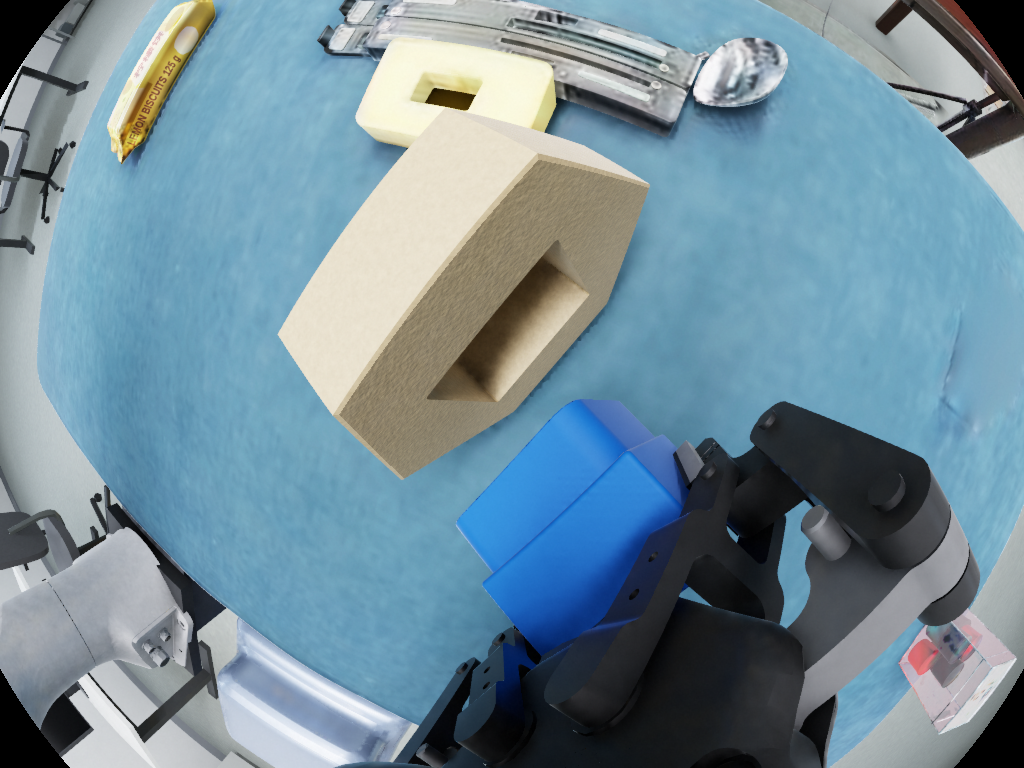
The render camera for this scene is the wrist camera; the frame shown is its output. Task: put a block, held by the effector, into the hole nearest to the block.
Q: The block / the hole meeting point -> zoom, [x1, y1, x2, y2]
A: [150, 90, 650, 590]
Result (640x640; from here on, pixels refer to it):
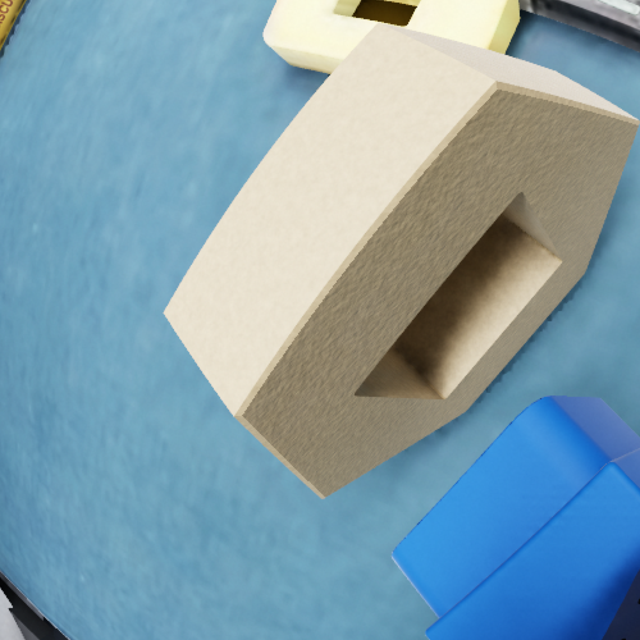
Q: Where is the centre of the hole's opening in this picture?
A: (475,316)
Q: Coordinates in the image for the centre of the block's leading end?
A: (505,474)
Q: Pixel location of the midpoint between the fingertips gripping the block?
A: (615,561)
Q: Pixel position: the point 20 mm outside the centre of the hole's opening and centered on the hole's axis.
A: (524,360)
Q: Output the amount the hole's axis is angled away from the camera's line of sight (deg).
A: 70°
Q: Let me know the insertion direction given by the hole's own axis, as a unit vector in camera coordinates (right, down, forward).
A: [-0.70, -0.66, 0.28]
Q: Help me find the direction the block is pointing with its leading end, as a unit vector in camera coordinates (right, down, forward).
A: [-0.62, -0.68, 0.39]
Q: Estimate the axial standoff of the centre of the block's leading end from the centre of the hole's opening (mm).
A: 38.8 mm
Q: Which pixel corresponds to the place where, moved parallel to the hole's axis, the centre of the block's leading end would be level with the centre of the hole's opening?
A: (410,379)
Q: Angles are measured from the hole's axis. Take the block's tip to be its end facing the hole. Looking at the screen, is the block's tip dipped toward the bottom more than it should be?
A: No
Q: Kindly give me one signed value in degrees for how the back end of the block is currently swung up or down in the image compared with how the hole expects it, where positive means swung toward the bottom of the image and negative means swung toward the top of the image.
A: +3°
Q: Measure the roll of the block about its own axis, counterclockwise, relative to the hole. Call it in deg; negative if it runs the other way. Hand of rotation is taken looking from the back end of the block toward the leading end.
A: 7
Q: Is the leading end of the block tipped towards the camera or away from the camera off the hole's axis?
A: Away
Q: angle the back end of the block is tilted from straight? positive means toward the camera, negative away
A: +7°
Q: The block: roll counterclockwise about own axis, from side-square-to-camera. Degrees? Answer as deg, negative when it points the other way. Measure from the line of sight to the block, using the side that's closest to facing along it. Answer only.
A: 23
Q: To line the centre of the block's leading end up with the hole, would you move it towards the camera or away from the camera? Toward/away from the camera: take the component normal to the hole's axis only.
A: Away
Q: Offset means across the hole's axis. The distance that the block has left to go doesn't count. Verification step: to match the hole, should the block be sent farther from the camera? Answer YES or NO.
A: YES
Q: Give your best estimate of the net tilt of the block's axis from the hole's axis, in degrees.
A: 8°
